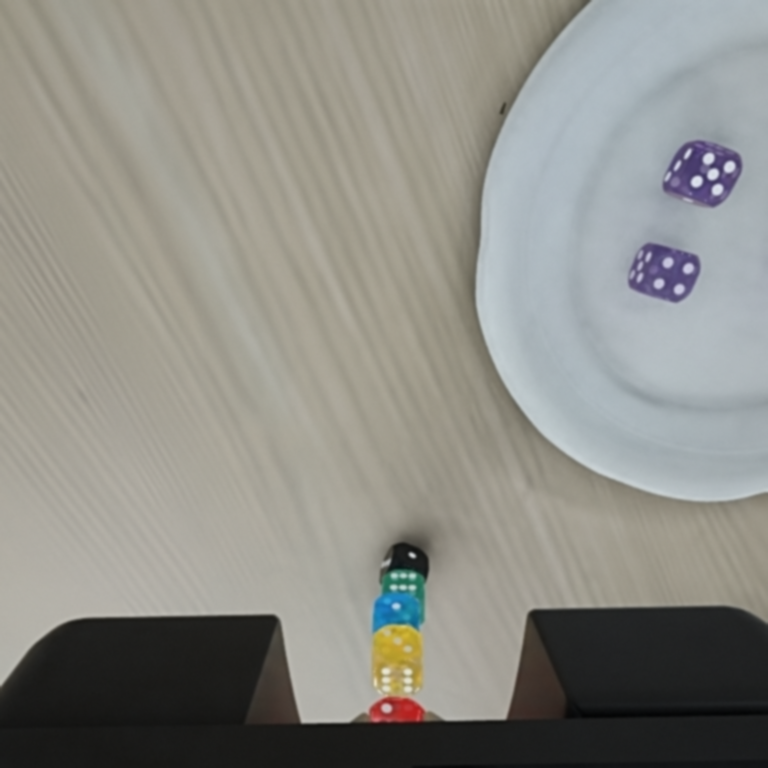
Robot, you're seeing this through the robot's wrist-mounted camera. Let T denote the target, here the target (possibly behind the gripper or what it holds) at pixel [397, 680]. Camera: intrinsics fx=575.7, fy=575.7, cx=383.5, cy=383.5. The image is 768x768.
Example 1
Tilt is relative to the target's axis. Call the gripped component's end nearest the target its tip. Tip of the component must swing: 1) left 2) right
2

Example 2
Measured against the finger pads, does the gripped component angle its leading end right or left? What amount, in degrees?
Unclear from this view: somewhere between 28° left and 7° right. A closer look or another angle would help.

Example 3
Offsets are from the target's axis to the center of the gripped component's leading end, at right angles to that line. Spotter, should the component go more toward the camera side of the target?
Yes

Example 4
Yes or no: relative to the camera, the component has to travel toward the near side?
Yes

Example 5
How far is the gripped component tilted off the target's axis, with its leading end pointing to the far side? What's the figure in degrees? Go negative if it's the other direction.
-2

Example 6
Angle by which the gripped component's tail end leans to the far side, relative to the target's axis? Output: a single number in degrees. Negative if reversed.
2
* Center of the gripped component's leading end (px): (395, 714)
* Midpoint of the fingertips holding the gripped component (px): (393, 728)
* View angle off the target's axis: 46°
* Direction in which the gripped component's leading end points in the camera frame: [0.00, -0.36, 0.93]
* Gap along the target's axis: 10 mm
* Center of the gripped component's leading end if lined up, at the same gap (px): (396, 712)
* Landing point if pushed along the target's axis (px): (396, 682)
